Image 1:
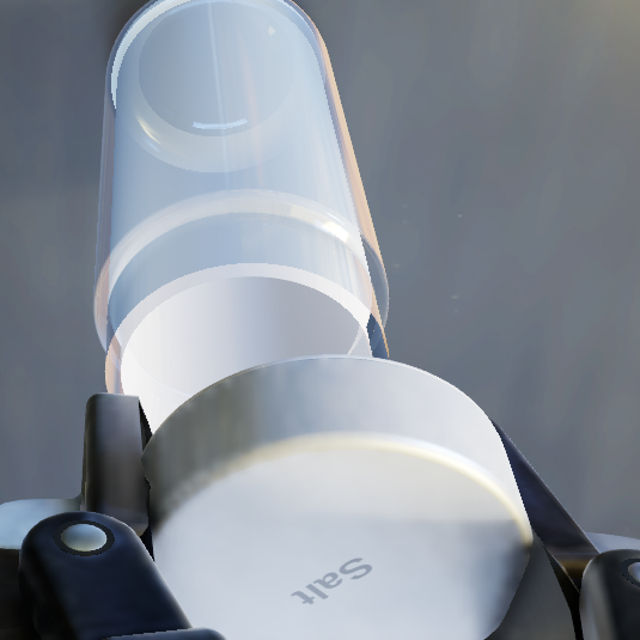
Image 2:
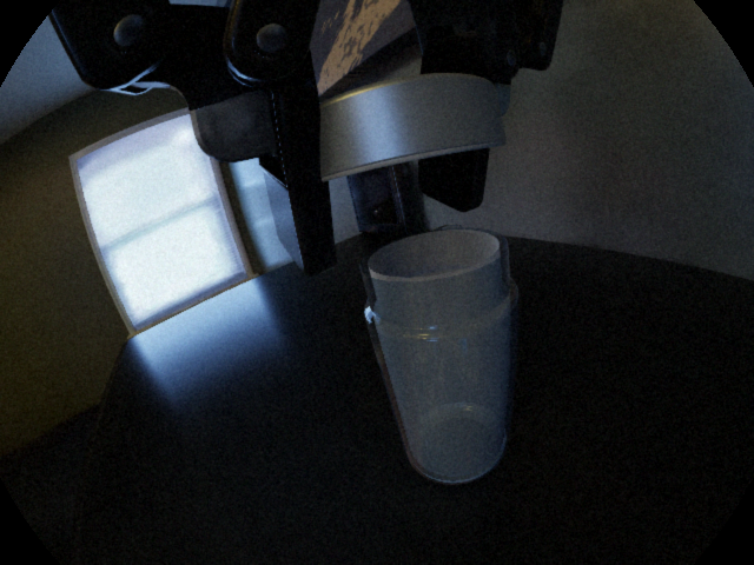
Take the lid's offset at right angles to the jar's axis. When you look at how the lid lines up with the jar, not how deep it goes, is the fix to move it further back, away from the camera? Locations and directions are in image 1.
Yes
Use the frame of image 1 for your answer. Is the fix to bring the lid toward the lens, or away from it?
Away from the lens, 2 mm.
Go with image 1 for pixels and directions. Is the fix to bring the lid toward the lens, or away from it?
Away from the lens, 2 mm.
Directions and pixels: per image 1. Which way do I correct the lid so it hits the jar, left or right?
left
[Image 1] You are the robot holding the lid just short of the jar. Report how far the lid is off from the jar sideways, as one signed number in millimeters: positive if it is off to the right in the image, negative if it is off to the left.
+7 mm
